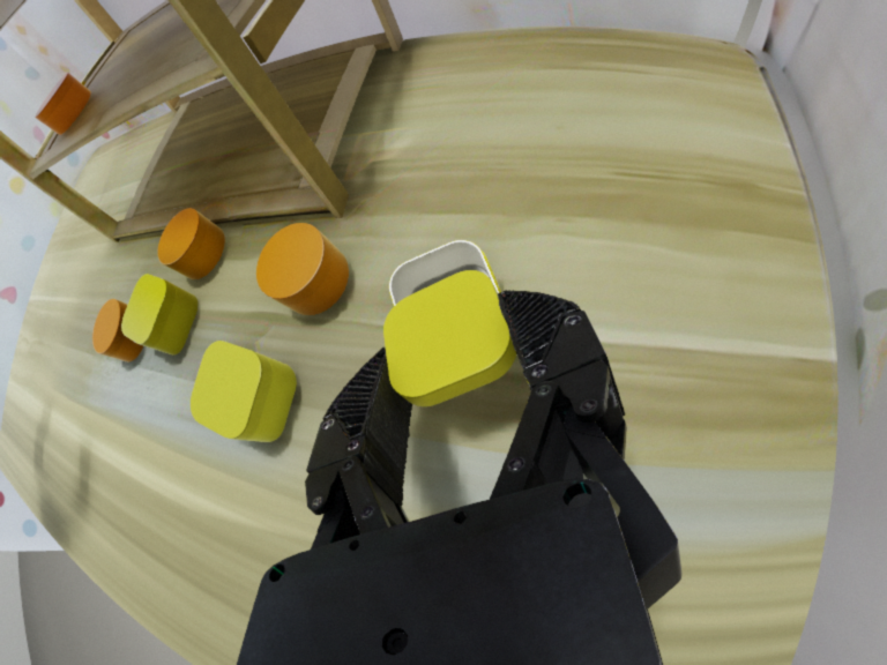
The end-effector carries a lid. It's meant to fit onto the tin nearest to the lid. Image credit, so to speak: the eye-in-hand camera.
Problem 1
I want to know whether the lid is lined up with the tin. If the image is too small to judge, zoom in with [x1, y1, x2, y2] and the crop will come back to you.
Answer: [200, 130, 650, 580]
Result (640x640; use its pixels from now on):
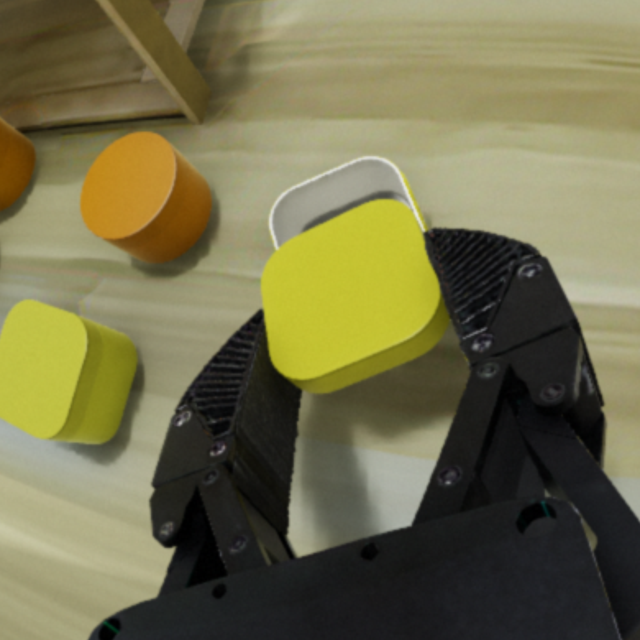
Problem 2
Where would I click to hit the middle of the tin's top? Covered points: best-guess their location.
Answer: (345, 231)
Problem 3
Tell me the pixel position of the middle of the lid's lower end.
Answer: (357, 301)
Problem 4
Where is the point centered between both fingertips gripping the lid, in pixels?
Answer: (360, 297)
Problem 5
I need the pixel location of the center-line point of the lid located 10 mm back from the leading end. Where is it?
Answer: (343, 284)
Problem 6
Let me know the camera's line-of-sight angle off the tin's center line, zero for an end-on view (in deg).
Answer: 26°
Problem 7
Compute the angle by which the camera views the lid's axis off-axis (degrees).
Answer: 40°
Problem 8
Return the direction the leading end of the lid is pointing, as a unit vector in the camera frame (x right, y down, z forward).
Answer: [0.42, 0.51, 0.75]
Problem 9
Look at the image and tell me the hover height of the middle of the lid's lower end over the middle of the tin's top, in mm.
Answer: 15 mm
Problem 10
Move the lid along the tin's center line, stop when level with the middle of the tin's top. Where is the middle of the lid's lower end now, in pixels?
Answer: (367, 312)
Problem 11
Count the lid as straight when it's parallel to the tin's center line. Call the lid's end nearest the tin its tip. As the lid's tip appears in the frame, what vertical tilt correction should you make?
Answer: Tip tilted up
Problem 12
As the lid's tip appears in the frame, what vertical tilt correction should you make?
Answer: Tip tilted up
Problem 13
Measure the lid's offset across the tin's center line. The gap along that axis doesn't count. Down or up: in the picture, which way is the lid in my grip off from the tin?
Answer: down
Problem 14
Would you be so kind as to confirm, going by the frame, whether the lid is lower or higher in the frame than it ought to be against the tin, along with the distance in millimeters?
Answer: Lower, 30 mm
